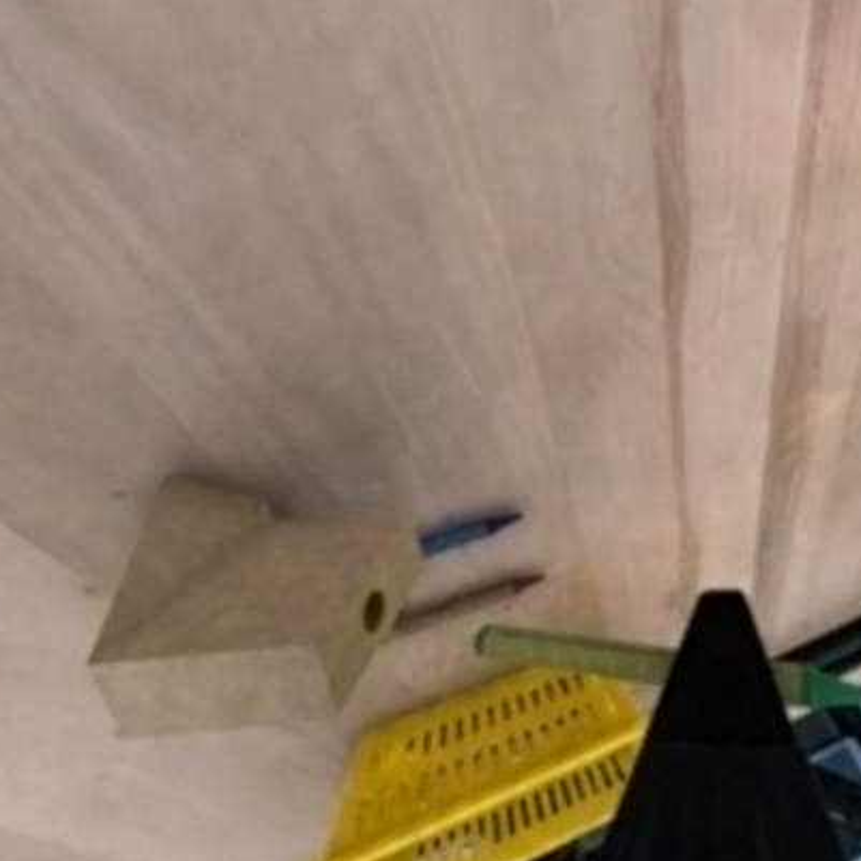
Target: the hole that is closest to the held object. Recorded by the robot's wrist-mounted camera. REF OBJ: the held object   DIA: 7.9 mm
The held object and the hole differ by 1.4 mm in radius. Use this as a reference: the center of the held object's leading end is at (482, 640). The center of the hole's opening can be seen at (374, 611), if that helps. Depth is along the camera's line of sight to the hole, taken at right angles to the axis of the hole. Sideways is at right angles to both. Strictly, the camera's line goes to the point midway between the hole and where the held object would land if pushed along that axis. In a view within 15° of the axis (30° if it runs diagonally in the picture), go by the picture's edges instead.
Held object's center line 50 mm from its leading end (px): (673, 667)
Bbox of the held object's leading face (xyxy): [472, 624, 492, 657]
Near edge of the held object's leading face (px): (473, 641)
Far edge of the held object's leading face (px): (491, 640)
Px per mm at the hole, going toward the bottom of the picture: 4.2
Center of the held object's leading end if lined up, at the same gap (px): (489, 601)
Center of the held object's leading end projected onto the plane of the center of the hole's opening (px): (361, 652)
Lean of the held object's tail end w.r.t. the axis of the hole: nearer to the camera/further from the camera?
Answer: Nearer
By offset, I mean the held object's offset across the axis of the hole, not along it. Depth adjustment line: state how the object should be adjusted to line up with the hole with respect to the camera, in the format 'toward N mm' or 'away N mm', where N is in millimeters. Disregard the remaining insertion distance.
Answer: away 4.1 mm
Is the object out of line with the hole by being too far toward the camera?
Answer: Yes
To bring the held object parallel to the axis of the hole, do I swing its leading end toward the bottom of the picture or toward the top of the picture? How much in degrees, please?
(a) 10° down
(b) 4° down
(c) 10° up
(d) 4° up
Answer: a
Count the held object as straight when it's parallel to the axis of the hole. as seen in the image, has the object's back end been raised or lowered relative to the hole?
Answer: it's been lowered.
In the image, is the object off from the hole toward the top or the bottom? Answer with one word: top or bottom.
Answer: bottom
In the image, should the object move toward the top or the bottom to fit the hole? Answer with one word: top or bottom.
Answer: top
